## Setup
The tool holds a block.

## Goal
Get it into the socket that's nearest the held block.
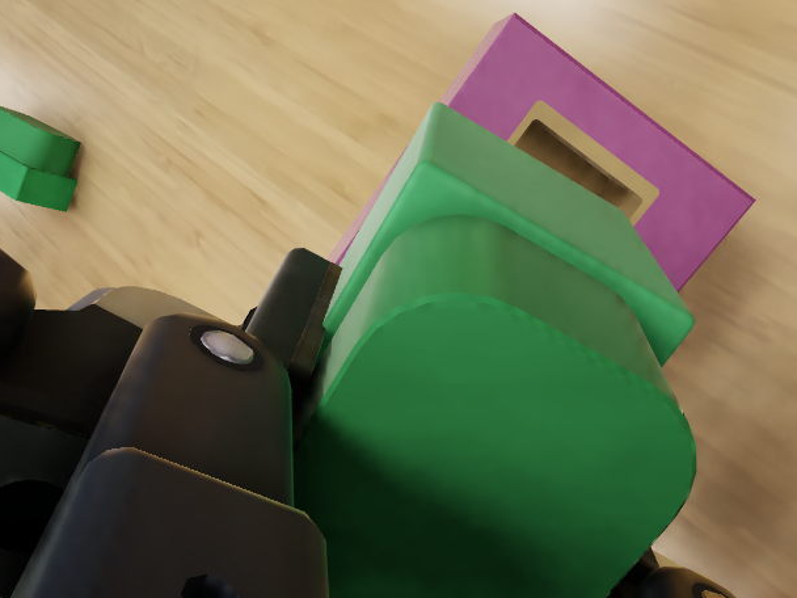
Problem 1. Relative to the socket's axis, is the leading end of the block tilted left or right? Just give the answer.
Right

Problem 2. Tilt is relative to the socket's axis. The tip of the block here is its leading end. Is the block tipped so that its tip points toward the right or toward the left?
Its tip points toward the right.

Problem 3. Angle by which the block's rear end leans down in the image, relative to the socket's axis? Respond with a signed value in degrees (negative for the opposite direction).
6

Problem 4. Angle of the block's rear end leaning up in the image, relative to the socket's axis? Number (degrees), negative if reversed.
-6

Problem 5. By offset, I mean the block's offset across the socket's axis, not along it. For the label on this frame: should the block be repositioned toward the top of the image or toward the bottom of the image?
Bottom

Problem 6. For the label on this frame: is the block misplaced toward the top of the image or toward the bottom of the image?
Top

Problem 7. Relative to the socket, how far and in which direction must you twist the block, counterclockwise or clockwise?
Twist it 6° clockwise.

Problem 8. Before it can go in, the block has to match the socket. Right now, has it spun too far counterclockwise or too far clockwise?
counterclockwise

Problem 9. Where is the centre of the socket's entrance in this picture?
(505, 269)

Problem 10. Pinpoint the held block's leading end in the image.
(418, 335)

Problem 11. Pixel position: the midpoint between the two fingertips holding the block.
(404, 392)

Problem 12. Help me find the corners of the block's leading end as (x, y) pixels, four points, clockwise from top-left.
(435, 98), (627, 213), (405, 527), (237, 441)

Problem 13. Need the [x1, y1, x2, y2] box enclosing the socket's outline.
[372, 117, 644, 406]

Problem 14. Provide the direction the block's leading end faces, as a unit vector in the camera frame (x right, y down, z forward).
[0.06, -0.36, 0.93]

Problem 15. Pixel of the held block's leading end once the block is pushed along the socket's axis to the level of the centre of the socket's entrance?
(419, 237)
